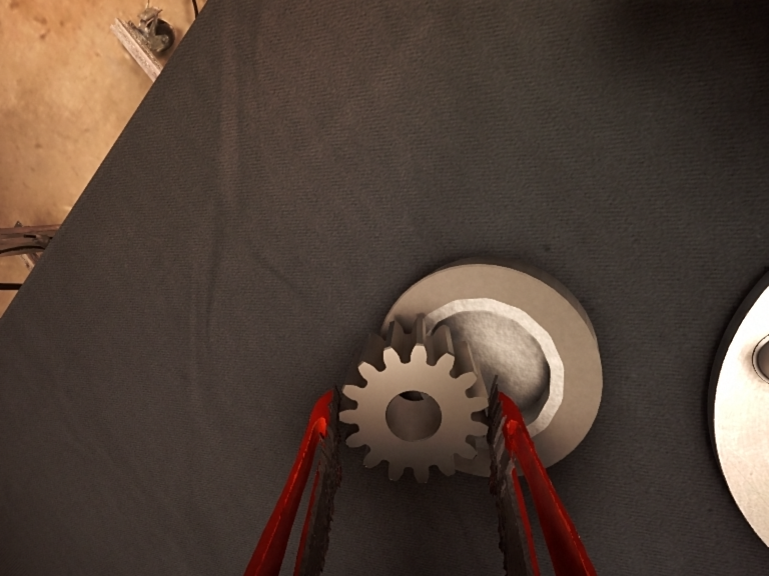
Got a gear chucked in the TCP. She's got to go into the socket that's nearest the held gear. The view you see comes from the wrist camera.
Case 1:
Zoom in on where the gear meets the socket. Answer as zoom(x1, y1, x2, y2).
zoom(250, 220, 600, 570)
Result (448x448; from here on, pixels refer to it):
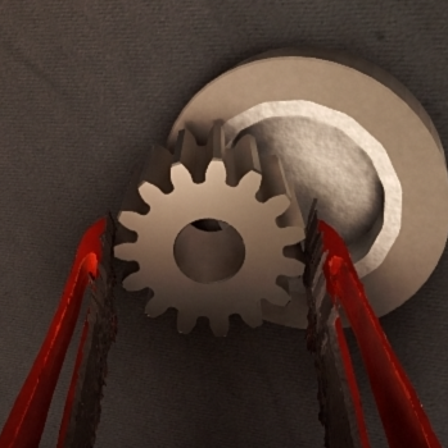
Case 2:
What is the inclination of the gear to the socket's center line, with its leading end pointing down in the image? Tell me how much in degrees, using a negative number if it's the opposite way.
0
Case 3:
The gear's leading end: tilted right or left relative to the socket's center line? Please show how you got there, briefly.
Leading end at [210, 204]
20 mm back along its center line: [209, 239]
If it were straight, that would be at [184, 236]
The difference has a component of 24.0 px right
At about 4.27 px/mm, that's 24.0 / 4.27 = 5.6 mm
Its rear end leans asin(5.6 / 20) = 16° that way, so its leading end points left
So: Left
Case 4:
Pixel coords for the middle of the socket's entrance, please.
[294, 199]
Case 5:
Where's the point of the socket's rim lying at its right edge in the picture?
[385, 211]
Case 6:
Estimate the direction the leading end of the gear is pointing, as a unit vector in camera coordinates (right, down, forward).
[0.07, -0.22, 0.97]
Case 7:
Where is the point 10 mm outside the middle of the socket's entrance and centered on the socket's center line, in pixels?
[287, 214]
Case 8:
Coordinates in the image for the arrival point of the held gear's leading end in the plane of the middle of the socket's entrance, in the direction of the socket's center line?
[217, 194]
